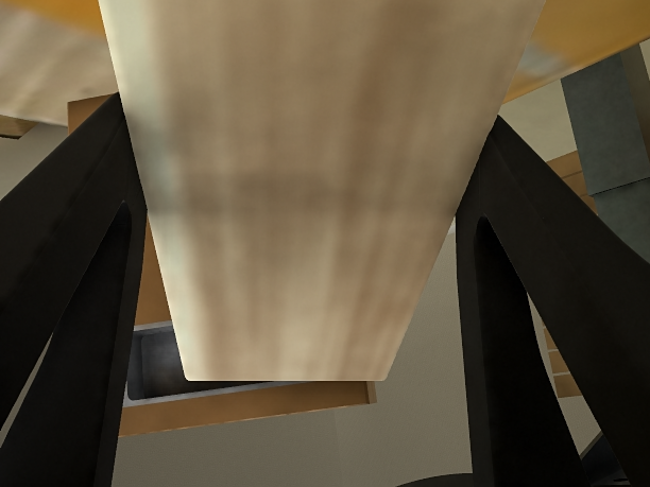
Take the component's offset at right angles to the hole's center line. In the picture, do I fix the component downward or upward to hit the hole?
Fix it upward in the picture.
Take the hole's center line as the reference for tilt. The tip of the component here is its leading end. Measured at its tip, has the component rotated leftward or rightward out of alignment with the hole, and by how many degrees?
Leftward, 13°
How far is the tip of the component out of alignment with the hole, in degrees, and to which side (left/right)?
13 degrees, left
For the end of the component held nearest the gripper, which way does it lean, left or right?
right
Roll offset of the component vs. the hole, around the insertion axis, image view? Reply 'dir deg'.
cw 5
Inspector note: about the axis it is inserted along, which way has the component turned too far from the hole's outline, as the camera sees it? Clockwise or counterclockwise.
clockwise
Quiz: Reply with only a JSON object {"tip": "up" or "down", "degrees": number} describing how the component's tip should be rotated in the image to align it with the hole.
{"tip": "up", "degrees": 21}
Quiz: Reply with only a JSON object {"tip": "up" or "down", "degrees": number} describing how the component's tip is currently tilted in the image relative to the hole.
{"tip": "down", "degrees": 21}
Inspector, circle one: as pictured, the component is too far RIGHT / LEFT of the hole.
Right
